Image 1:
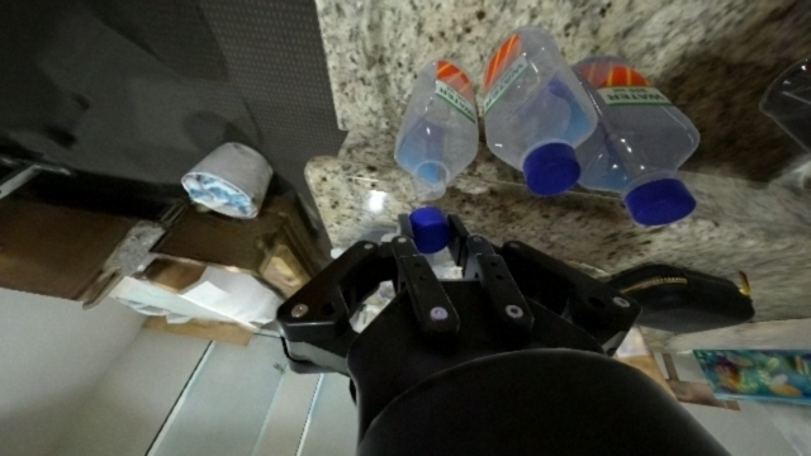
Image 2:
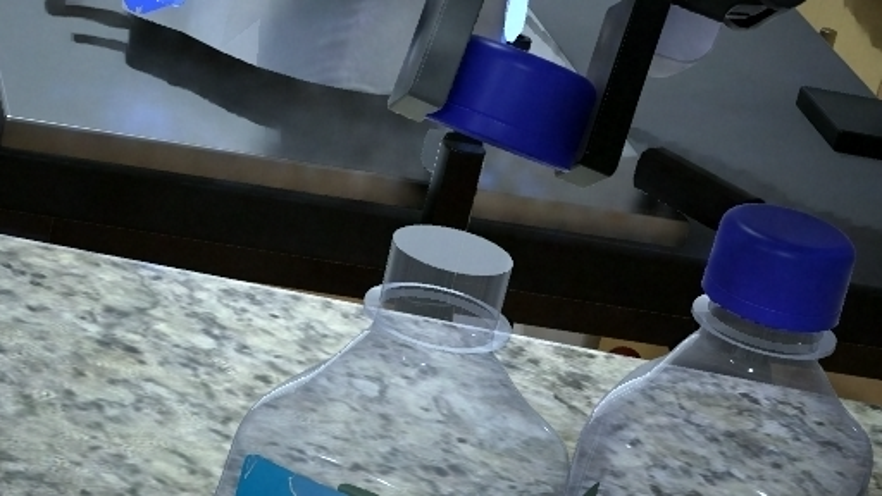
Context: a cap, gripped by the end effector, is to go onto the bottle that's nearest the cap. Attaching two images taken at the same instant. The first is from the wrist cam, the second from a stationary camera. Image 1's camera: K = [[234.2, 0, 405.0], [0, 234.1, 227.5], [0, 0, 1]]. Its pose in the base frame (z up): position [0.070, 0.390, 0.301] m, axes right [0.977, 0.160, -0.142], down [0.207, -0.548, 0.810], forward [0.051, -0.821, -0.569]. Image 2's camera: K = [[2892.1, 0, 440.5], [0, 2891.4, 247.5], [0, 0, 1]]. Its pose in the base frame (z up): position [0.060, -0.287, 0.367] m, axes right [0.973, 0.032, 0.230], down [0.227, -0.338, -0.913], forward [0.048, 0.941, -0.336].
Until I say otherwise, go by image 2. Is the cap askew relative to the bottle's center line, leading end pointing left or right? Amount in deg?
7.1 deg left

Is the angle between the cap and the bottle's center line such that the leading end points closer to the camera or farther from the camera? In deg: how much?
19.0 deg closer

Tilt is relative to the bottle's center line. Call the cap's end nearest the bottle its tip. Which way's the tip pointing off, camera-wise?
Toward the camera.

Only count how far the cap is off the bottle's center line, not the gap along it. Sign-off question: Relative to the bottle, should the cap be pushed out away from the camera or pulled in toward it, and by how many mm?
Out away from the camera, 8.7 mm

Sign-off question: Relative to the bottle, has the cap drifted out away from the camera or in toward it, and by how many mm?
In toward the camera, 8.7 mm
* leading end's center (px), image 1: (426, 223)
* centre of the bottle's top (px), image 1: (429, 189)
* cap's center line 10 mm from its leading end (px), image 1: (428, 232)
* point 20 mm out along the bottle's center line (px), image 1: (426, 209)
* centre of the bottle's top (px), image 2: (452, 249)
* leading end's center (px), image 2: (495, 144)
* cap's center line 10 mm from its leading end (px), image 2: (513, 97)
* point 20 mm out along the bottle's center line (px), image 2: (476, 157)
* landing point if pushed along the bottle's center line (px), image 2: (463, 267)
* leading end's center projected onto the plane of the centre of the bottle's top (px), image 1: (429, 197)
